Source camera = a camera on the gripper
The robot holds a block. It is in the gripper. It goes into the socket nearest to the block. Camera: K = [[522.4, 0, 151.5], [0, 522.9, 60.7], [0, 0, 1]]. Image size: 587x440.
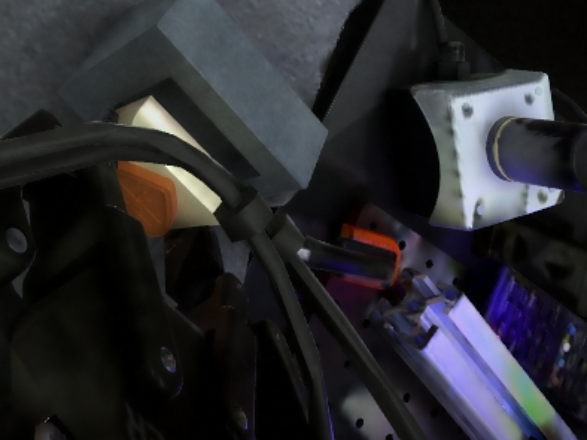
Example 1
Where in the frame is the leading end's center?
(154, 154)
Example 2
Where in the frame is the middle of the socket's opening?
(174, 142)
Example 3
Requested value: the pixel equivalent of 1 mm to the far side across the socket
1.4
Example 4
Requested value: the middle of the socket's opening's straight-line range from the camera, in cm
21.5 cm
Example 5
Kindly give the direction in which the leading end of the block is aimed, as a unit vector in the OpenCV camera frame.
[0.42, -0.64, 0.64]
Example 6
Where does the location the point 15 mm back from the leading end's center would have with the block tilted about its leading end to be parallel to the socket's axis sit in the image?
(135, 182)
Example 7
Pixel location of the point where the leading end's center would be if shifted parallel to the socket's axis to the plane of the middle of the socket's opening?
(162, 141)
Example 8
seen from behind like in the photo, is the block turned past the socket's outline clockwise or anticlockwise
clockwise
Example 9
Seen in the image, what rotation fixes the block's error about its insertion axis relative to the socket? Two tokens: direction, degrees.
anticlockwise 3.2
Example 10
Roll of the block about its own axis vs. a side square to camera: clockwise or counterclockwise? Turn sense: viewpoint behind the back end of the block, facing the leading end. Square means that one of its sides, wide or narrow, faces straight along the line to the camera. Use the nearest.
Clockwise
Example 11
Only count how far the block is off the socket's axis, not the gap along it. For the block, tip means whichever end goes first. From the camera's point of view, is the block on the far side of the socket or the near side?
The far side
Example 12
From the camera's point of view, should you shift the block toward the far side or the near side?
The near side
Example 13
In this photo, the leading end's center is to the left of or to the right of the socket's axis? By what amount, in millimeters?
4.2 mm left
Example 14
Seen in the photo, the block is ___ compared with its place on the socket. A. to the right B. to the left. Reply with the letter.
B
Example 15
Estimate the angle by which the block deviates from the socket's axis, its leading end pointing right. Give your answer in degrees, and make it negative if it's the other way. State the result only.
-4.0
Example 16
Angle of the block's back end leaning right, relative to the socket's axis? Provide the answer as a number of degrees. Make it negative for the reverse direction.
+4.0
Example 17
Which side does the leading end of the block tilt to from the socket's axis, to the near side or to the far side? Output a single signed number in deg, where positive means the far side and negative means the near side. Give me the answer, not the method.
-0.5
